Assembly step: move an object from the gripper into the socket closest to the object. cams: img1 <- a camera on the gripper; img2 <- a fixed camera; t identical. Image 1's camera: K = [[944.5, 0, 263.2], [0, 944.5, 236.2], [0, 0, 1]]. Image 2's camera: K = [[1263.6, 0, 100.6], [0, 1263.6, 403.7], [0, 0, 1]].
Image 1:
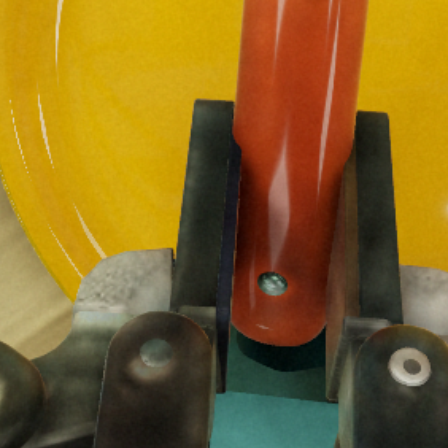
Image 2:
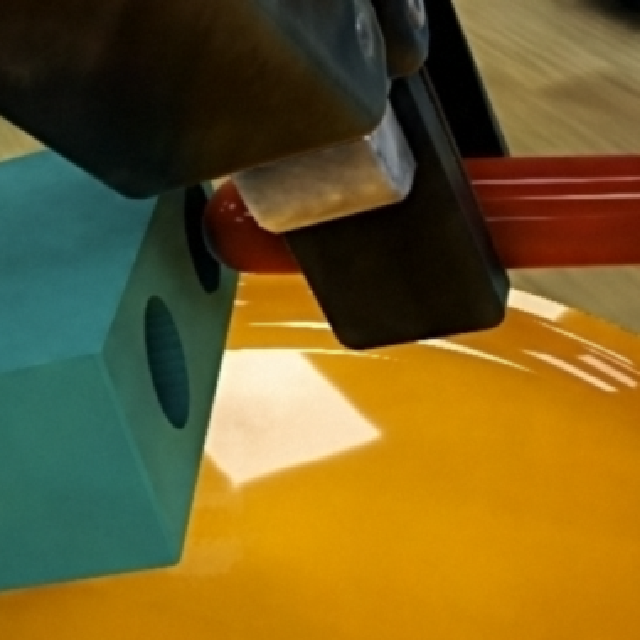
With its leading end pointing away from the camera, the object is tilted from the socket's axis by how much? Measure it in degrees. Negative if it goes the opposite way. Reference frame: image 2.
5
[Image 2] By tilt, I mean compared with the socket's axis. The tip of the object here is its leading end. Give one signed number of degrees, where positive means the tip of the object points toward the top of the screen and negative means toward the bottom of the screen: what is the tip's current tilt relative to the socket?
11
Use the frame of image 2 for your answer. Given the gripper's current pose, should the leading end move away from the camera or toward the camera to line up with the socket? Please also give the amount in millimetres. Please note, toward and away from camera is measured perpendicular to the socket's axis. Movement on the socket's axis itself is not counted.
Toward, 2 mm
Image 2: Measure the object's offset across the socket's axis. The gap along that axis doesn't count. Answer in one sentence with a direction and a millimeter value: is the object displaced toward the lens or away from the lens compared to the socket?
It is displaced 2 mm away from the lens.
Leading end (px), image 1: (274,333)
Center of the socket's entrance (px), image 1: (292,333)
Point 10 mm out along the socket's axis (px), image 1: (285,294)
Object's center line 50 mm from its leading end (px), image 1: (298,65)
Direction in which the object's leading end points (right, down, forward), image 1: [-0.05, 0.77, 0.63]
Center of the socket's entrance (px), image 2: (202,236)
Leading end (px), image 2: (206,221)
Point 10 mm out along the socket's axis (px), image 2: (274,219)
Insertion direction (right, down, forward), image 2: [-0.93, 0.18, 0.32]
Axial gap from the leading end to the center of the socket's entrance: 0 mm
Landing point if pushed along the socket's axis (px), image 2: (203,222)
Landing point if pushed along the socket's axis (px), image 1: (274,335)
